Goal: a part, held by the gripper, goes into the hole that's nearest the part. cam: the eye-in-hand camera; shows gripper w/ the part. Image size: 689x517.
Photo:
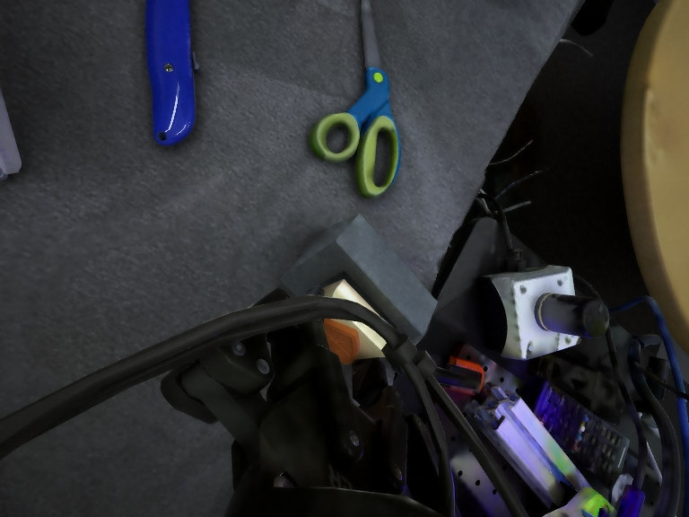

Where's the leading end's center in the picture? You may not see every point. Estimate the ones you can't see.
(345, 314)

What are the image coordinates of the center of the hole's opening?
(348, 308)

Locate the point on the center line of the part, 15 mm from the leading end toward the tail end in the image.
(336, 332)

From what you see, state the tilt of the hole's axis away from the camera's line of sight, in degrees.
57.2

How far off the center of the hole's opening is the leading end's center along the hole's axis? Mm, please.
7.1 mm

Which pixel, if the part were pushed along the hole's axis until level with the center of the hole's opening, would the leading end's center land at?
(350, 307)

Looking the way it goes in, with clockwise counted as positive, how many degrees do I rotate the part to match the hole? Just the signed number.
-3.2

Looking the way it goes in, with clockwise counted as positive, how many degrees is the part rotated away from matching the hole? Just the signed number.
+3.2

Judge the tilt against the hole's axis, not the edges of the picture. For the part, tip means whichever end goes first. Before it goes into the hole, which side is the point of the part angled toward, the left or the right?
It's angled toward the left.

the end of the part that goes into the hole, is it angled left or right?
left

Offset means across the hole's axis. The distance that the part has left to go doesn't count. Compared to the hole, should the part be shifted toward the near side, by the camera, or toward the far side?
Toward the far side, 3.8 mm.

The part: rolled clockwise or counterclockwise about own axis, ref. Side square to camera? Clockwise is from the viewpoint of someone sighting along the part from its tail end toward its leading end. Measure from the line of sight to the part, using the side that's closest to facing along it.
clockwise
